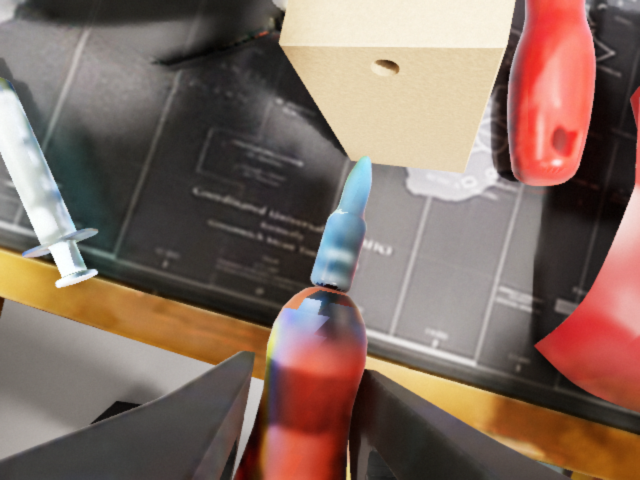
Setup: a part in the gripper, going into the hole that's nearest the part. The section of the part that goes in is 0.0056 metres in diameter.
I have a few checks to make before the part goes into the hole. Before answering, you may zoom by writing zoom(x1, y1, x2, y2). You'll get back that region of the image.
zoom(200, 0, 560, 360)
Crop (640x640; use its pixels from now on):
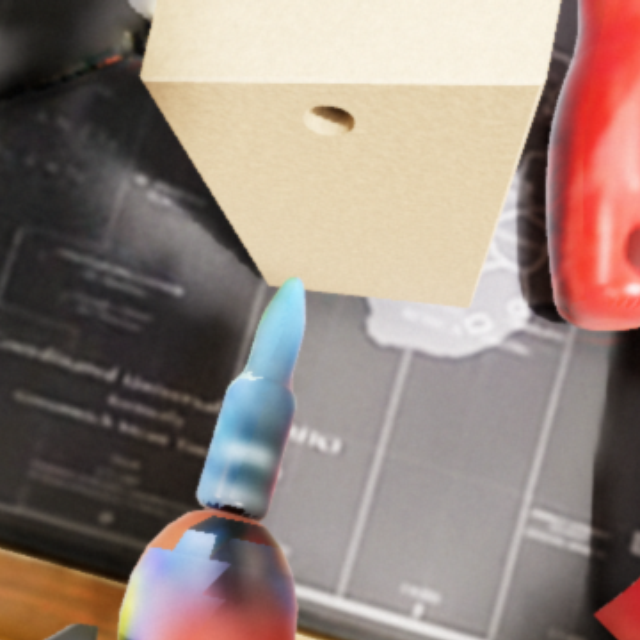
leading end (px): [294, 278]
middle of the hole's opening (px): [328, 121]
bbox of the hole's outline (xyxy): [302, 105, 355, 135]
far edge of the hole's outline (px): [325, 135]
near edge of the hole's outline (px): [331, 105]
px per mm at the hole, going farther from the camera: 4.6
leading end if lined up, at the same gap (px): [296, 279]
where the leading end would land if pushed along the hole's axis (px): [327, 119]

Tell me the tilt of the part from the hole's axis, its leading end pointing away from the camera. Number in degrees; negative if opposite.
8

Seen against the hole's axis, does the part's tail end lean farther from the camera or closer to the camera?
closer

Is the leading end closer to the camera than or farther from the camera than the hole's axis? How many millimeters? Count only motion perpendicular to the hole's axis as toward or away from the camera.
0 mm
